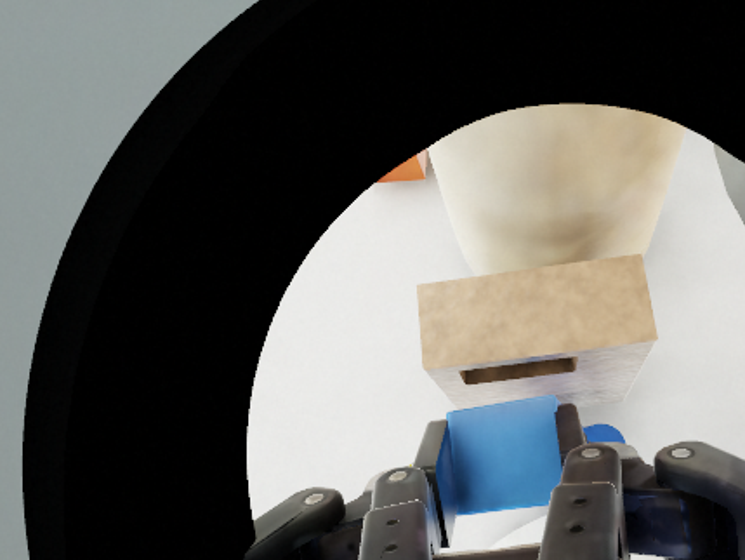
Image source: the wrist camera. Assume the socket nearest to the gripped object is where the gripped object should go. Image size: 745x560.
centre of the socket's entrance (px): (519, 371)
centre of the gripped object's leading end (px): (504, 405)
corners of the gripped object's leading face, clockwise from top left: (443, 410), (554, 392), (562, 401), (459, 417)
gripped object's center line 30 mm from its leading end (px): (517, 509)
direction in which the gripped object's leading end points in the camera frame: [-0.11, -0.95, 0.29]
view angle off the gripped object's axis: 80.7 degrees
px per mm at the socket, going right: 3.2
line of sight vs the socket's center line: 76.6 degrees
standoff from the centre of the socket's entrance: 11.9 mm
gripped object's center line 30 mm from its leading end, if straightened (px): (515, 509)
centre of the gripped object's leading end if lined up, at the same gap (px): (523, 408)
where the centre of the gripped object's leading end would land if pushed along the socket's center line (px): (499, 367)
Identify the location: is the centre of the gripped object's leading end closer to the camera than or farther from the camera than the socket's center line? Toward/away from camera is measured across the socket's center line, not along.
closer
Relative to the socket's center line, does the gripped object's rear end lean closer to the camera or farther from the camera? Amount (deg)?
farther, 1.2 degrees
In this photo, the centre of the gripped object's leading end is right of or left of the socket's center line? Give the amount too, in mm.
left, 5.8 mm
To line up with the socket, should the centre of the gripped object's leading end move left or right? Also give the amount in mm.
right, 5.8 mm
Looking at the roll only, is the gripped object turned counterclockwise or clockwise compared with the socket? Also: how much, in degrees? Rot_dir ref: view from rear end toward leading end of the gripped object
counterclockwise, 8.5 degrees
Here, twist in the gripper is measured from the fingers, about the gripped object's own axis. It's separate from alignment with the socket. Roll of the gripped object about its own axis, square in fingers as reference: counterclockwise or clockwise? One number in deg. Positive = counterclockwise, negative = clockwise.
7.9
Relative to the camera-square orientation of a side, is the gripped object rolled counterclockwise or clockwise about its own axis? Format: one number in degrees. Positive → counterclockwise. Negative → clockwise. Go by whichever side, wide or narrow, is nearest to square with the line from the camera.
11.6
